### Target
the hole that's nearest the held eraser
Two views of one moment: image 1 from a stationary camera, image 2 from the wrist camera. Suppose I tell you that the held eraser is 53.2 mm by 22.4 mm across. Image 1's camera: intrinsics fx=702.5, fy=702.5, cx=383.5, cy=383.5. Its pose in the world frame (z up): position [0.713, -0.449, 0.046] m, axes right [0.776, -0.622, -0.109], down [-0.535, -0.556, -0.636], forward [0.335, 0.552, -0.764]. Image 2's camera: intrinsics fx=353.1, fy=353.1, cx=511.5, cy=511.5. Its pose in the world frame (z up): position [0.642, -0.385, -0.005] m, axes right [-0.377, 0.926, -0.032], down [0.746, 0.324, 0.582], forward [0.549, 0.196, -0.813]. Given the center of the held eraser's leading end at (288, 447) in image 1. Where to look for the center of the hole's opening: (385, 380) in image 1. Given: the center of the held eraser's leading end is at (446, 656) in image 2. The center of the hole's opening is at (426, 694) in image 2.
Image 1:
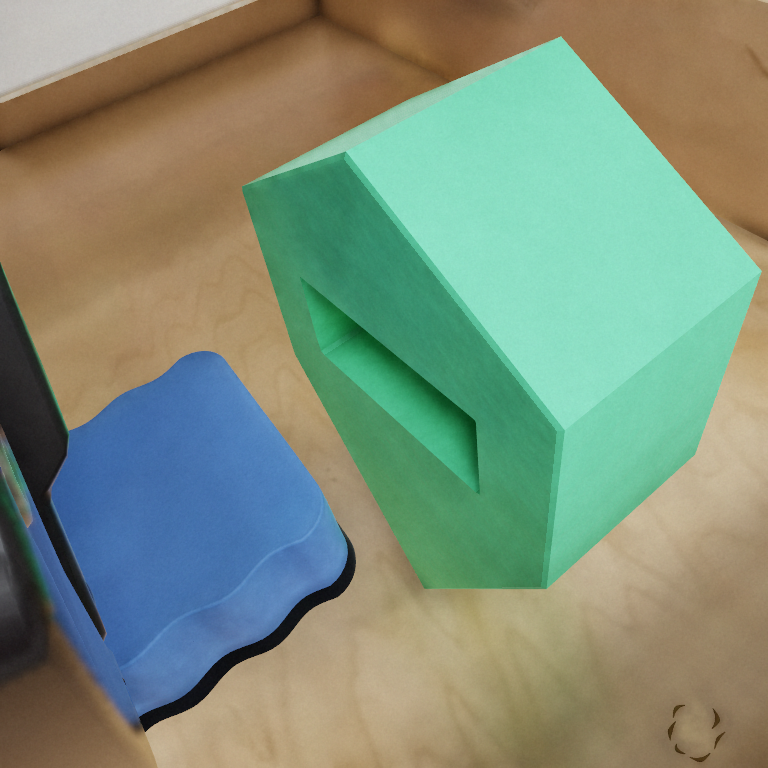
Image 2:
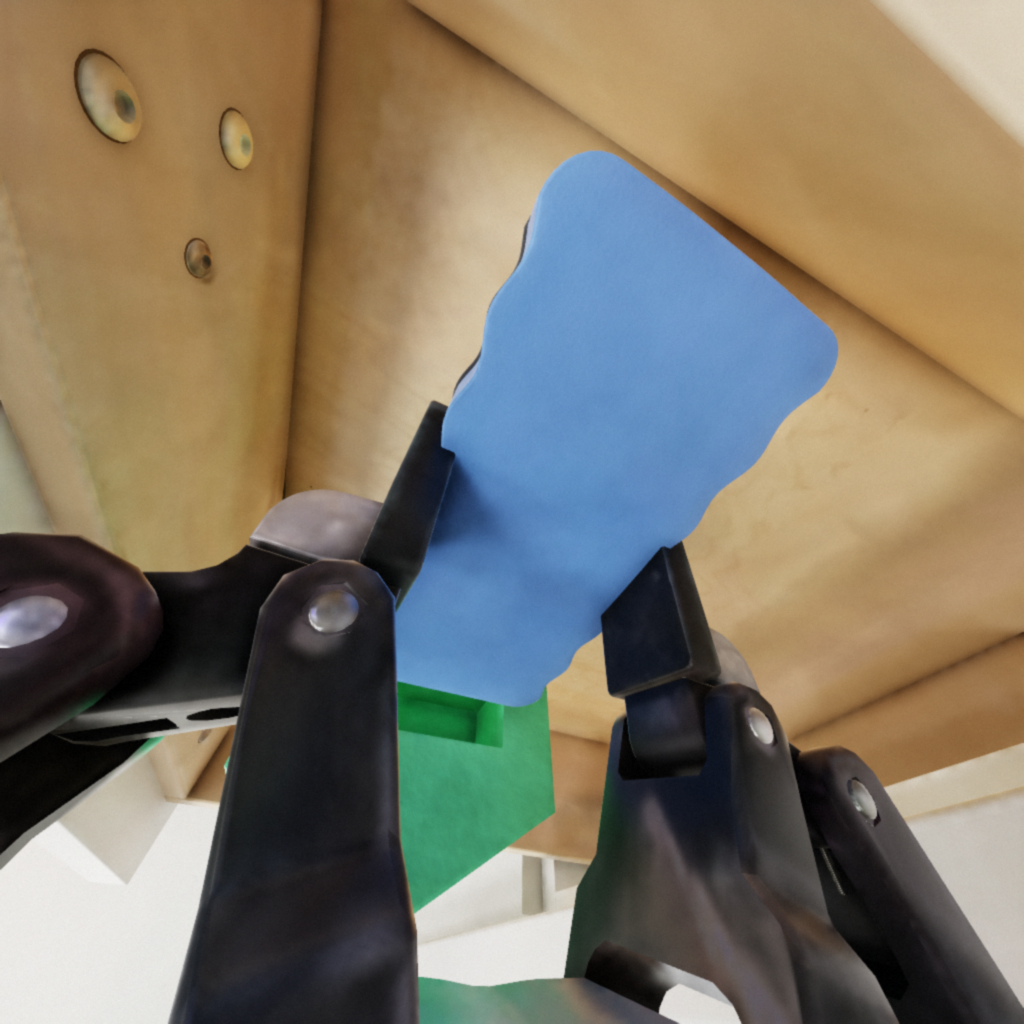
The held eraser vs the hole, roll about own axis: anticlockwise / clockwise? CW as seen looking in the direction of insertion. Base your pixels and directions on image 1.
Anticlockwise
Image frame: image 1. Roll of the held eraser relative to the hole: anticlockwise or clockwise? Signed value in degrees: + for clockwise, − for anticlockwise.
-2
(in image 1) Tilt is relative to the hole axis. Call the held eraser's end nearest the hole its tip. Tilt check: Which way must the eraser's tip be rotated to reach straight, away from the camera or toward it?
The tip must be rotated 8° away from the camera.
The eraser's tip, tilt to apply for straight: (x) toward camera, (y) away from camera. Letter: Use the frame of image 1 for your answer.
y
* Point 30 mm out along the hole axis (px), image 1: (262, 465)
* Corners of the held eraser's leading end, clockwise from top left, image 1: (218, 346), (330, 496), (364, 555), (258, 411)
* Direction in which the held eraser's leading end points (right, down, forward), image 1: [0.81, -0.55, 0.21]
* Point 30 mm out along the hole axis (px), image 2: (452, 645)
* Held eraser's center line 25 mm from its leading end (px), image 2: (481, 599)
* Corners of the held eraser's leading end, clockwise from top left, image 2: (379, 606), (512, 644), (517, 710), (356, 673)
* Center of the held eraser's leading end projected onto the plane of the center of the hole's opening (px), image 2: (426, 694)
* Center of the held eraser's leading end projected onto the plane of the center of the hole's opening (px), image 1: (385, 380)
